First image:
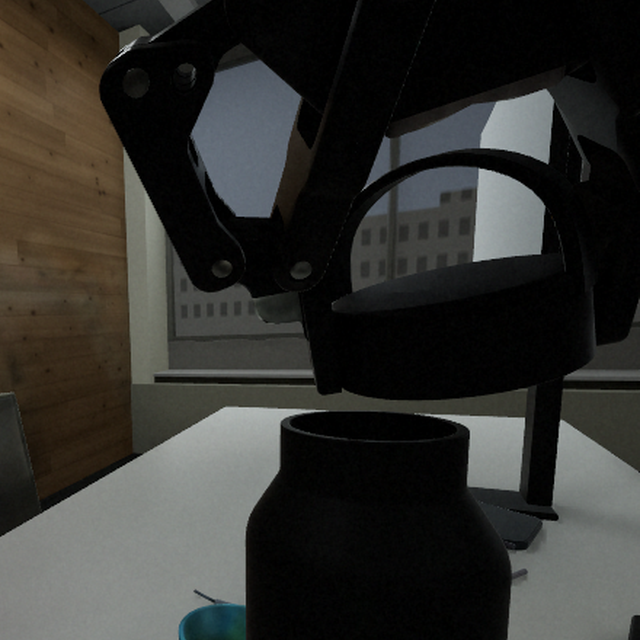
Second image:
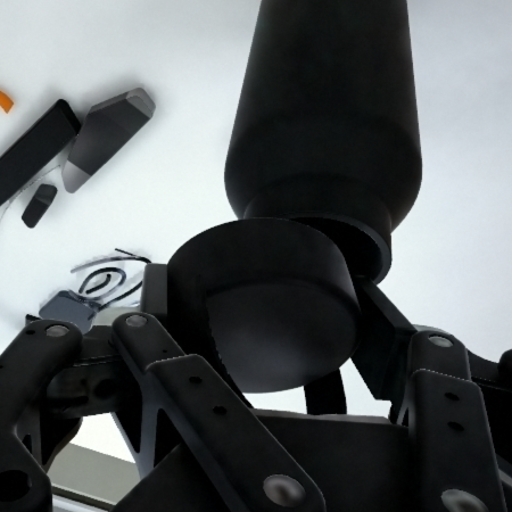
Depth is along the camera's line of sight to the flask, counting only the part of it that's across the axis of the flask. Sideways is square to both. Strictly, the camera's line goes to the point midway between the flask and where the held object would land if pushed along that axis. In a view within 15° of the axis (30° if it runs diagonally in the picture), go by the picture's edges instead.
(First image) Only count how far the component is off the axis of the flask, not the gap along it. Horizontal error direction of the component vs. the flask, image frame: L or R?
R

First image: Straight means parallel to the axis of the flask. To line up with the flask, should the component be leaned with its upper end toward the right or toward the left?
Its upper end should be leaned toward the right.

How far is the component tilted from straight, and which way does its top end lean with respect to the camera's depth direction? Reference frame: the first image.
11 degrees, top end toward the camera
